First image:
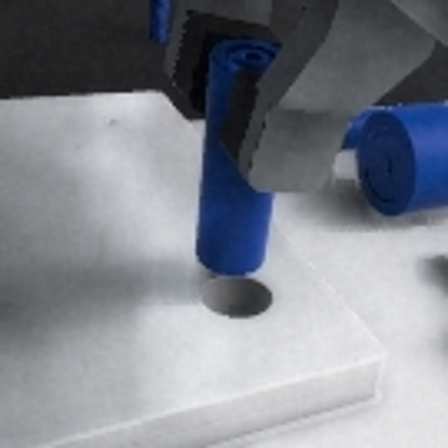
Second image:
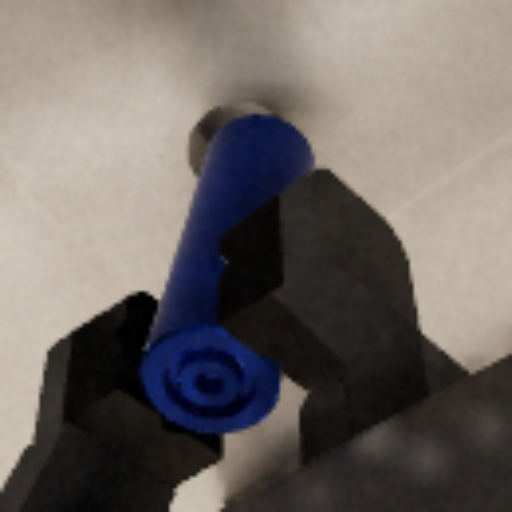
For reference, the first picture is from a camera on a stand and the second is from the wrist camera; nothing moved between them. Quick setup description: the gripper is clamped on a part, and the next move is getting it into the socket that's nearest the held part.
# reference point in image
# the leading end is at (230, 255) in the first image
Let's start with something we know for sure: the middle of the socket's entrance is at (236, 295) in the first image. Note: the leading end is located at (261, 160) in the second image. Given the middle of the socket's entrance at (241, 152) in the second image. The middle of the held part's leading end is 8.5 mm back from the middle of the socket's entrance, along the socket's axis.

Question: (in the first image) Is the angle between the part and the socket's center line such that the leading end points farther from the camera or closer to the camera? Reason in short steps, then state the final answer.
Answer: Leading end at (230, 255)
30 mm back along its center line: (242, 143)
If it were straight, that would be at (240, 136)
The difference has a component of 5.9 px closer to the camera
At about 2.05 px/mm, that's 5.9 / 2.05 = 2.9 mm
Its rear end leans asin(2.9 / 30) = 6° that way, so its leading end points farther from the camera
=> farther
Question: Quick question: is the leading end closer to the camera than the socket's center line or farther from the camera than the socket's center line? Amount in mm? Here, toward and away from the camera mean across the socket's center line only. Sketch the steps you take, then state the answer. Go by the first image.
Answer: The first image: leading end at (230, 255), socket at (236, 295)
The second image: leading end at (261, 160), socket at (241, 152)
Let g be the gap along the axis, d the offset away from the first image's camera, and s the offset to the right in the first image
s ≈ -2.3 mm
In the first image it looks 9.2 mm out along the axis: 0.81 g + 0.59 d = 9.2
In the second image it looks 3.0 mm across the axis (right is positive): 0.94 d + 0.34 s = 3.0
Solving: g = 8.4 mm, d = 4.0 mm
=> farther, 4.0 mm
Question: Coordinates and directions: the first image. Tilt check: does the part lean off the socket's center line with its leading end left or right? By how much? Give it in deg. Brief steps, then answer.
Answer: Leading end at (230, 255)
30 mm back along its center line: (242, 143)
If it were straight, that would be at (240, 136)
The difference has a component of 3.2 px right
At about 4.84 px/mm, that's 3.2 / 4.84 = 0.7 mm
Its rear end leans asin(0.7 / 30) = 1° that way, so its leading end points left
=> left, 1 degree
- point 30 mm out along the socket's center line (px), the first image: (247, 182)
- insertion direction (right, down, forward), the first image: [-0.17, 0.80, 0.58]
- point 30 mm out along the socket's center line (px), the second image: (230, 258)
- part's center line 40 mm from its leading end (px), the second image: (220, 332)
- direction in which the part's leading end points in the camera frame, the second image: [0.14, -0.51, 0.85]
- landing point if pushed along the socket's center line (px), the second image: (262, 134)
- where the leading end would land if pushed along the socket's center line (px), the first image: (227, 284)
